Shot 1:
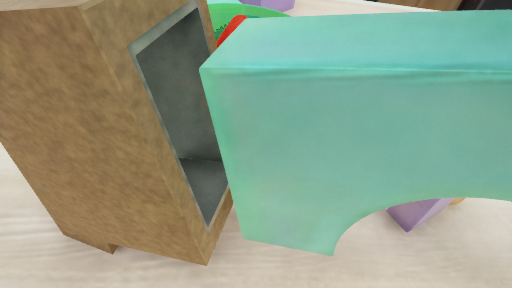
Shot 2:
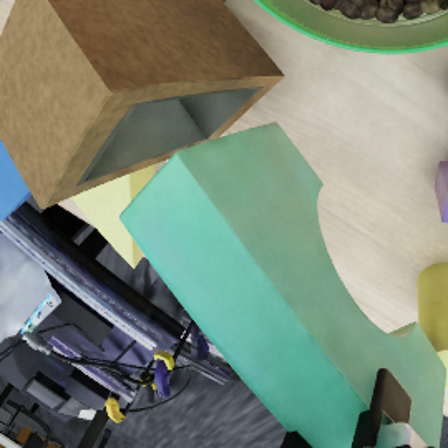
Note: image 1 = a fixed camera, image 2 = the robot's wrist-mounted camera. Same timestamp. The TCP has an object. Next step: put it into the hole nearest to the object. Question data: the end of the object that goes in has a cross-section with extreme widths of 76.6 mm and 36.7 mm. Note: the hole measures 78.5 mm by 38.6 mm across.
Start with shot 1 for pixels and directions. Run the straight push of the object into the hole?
Not yet. Shift the object 3 mm toward the top of the picture. Then slide it straight in.
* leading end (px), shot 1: (242, 138)
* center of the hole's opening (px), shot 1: (203, 128)
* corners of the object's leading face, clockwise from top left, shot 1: (243, 17), (265, 175), (241, 239), (196, 66)
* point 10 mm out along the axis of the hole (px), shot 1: (227, 129)
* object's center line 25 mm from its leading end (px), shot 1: (309, 145)
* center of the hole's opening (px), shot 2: (181, 126)
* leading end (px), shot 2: (206, 160)
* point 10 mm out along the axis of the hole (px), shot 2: (195, 146)
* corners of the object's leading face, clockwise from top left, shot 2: (174, 151), (276, 120), (224, 165), (116, 216)
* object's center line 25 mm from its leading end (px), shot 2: (244, 210)
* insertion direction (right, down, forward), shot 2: [-0.59, -0.80, -0.09]
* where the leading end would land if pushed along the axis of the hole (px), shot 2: (182, 128)
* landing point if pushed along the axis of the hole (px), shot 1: (202, 135)
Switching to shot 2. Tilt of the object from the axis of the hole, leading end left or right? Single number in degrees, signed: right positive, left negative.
0
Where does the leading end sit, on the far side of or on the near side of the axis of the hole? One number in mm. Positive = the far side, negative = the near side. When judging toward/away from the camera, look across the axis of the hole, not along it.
+3
